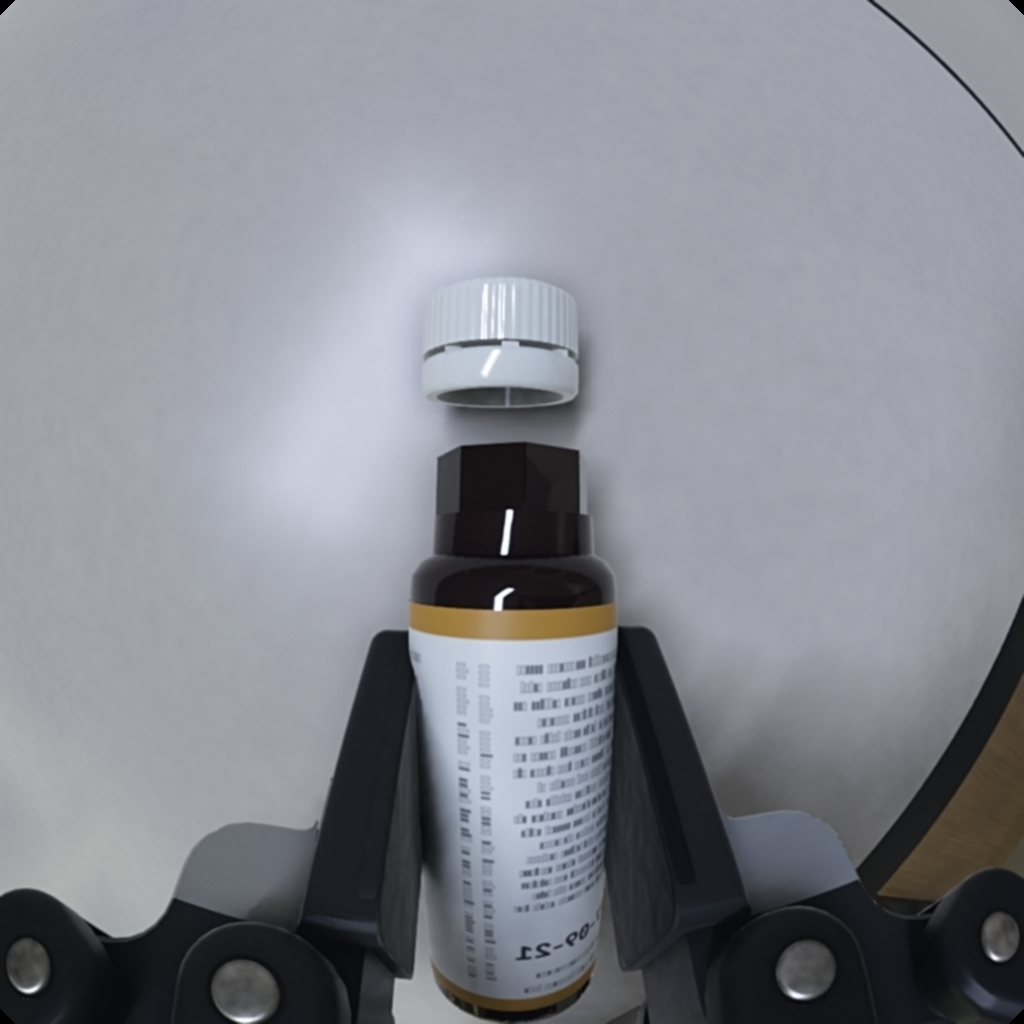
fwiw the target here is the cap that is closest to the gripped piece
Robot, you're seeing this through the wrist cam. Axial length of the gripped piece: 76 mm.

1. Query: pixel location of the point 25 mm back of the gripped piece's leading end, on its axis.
[513, 670]
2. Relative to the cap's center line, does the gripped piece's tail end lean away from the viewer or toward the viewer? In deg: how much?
10° toward
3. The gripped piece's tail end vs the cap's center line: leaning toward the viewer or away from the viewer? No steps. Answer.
toward
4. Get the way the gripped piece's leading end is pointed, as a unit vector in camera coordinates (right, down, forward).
[0.00, -1.00, 0.10]
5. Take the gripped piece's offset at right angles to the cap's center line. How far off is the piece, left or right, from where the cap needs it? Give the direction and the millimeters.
1.7 mm right
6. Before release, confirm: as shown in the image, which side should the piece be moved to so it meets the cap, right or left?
Left
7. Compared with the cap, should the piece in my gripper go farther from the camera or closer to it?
It should go farther from the camera.
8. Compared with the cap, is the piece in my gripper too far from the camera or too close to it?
It's too close to the camera.
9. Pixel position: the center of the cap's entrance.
[500, 397]
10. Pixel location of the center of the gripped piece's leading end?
[513, 459]
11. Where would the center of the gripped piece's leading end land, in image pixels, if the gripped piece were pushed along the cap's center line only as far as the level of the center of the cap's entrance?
[513, 381]
